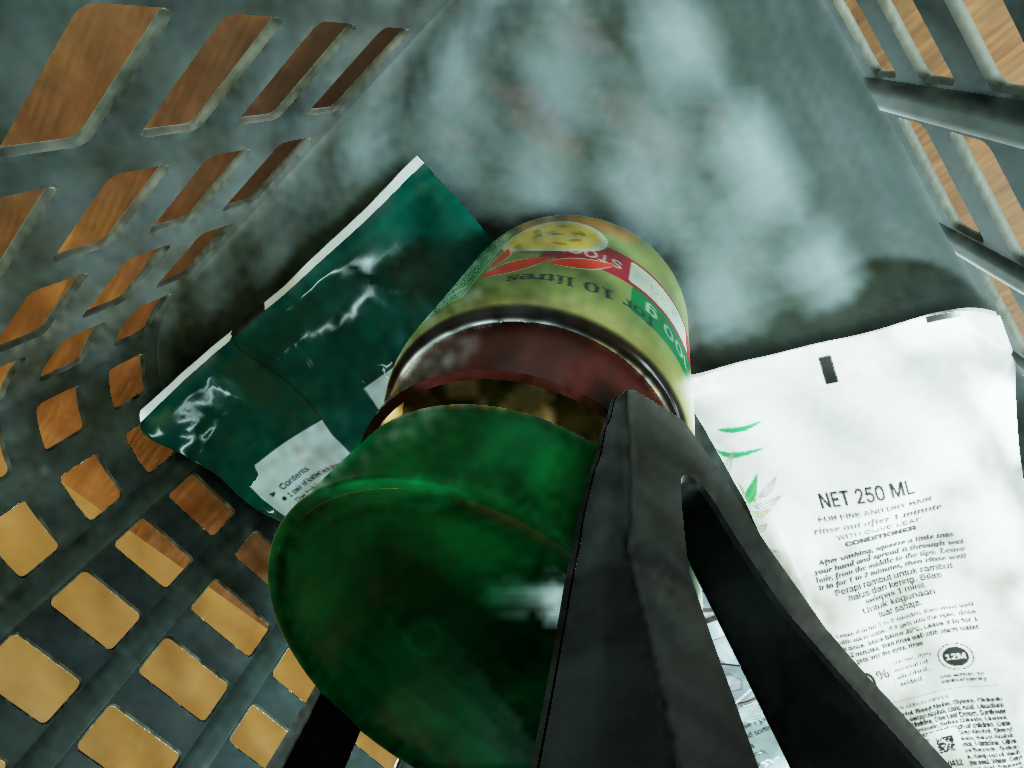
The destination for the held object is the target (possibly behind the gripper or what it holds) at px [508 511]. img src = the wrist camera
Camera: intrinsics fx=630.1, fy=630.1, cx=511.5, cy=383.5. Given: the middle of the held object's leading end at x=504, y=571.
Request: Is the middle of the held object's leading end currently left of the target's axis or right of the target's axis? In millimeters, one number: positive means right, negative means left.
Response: +2.6
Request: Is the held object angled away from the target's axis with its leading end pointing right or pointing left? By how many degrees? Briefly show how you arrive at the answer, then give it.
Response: Leading end at x=504, y=571
20 mm back along its center line: x=456, y=665
If it were straight, that would be at x=472, y=674
The difference has a component of 18.1 px left
At about 6.8 px/mm, that's 18.1 / 6.8 = 2.7 mm
Its tail end leans asin(2.7 / 20) = 8° that way, so its leading end points right
Answer: 8° right
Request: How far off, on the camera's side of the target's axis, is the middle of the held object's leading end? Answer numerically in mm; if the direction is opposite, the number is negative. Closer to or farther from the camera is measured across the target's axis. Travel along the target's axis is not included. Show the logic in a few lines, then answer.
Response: Leading end at x=504, y=571, target at x=508, y=511
Gap along the axis ≈ 9.1 mm
Pushed straight on, it lands at x=515, y=534
Its miss has a component of 19.4 px away from the camera
Scale that way ≈ 3.89 px/mm
Offset = 19.4 / 3.89 = 5.0 mm
Answer: -5.0
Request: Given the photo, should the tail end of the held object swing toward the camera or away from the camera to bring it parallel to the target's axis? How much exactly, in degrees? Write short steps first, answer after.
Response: Leading end at x=504, y=571
20 mm back along its center line: x=456, y=665
If it were straight, that would be at x=472, y=674
The difference has a component of 1.8 px toward the camera
At about 3.93 px/mm, that's 1.8 / 3.93 = 0.5 mm
Its tail end leans asin(0.5 / 20) = 1° that way, so its leading end points away from the camera
Answer: 1° away
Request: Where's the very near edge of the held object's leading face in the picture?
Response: x=554, y=422
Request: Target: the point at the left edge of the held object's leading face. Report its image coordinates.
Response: x=339, y=495
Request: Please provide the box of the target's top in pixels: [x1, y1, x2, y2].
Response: [356, 370, 675, 621]
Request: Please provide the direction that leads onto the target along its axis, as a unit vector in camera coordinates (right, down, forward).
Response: [0.22, -0.51, 0.83]
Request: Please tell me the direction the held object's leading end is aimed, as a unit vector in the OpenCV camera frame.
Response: [0.34, -0.45, 0.83]
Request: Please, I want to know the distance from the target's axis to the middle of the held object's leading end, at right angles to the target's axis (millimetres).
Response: 5.6
